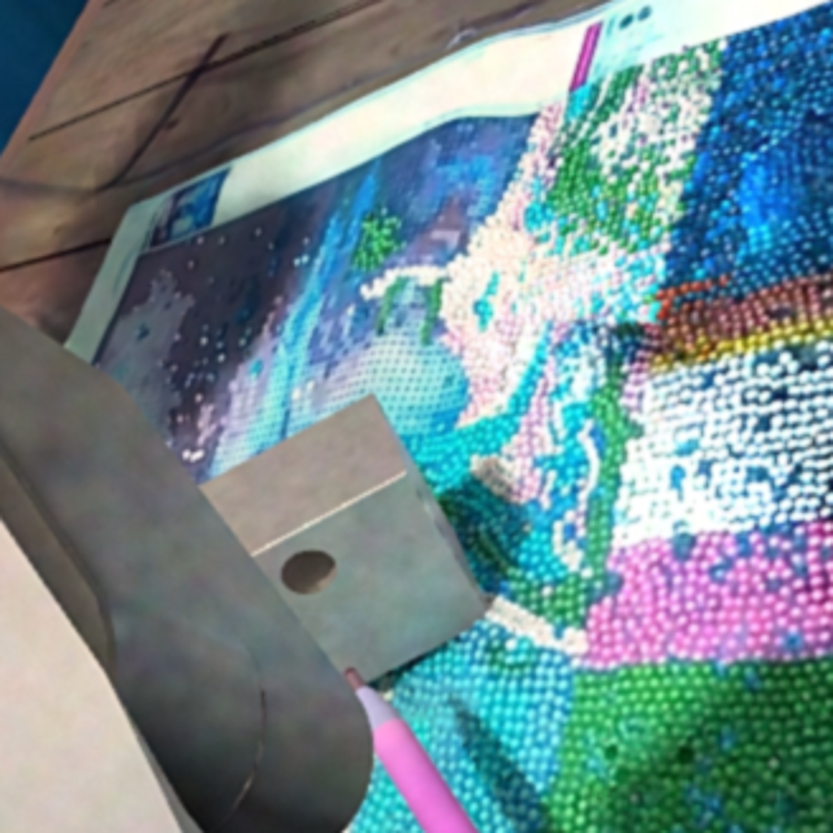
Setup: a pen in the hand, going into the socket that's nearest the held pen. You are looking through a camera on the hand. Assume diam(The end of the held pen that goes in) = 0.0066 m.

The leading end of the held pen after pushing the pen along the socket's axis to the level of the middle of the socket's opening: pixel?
(327, 601)
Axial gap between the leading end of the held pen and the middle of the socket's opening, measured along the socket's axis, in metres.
0.0187 m
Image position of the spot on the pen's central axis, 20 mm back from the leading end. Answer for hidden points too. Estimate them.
(398, 748)
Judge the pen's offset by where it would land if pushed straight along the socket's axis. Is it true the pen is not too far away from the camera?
No
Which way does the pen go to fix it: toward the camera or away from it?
Toward the camera, 8.1 mm.
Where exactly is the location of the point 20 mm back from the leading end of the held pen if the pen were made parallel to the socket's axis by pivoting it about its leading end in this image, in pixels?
(376, 756)
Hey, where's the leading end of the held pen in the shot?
(349, 672)
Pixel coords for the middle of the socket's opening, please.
(309, 572)
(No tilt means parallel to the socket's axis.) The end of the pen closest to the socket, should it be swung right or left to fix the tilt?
It should be swung right.
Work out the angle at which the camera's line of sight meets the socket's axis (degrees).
41.4 degrees
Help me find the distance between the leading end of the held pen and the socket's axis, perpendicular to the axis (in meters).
0.0082 m
